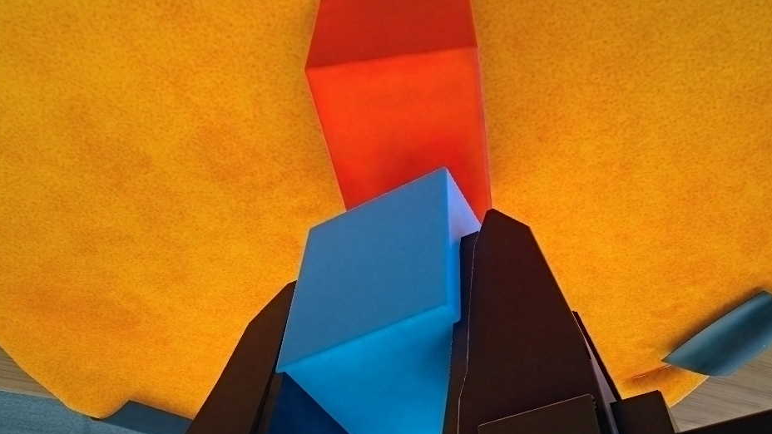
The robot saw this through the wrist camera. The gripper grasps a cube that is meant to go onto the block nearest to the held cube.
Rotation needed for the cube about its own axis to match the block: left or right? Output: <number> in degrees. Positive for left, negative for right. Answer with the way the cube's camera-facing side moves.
-20
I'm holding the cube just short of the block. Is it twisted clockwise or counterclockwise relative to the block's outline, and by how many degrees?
Counterclockwise, 20 degrees.
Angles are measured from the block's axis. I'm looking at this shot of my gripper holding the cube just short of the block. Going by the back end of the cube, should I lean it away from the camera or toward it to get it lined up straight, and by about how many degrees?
Away from the camera, 5°
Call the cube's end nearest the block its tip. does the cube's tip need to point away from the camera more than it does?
no
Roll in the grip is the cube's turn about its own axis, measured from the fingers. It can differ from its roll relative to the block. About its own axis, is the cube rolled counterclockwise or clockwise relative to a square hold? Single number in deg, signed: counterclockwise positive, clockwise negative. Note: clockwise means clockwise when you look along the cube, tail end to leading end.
0
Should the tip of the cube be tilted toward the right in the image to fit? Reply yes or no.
no
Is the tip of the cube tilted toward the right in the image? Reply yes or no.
yes
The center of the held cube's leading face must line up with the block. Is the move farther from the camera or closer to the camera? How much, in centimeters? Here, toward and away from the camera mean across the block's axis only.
0.00 cm
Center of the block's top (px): (415, 191)
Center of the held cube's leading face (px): (416, 258)
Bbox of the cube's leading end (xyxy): [304, 165, 520, 334]
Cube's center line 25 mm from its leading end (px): (413, 377)
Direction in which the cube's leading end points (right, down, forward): [0.02, -0.62, 0.79]
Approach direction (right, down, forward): [-0.01, -0.68, 0.73]
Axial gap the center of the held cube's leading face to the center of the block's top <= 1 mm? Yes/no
No
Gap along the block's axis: 1.77 cm
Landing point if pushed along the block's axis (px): (415, 191)
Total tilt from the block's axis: 5°
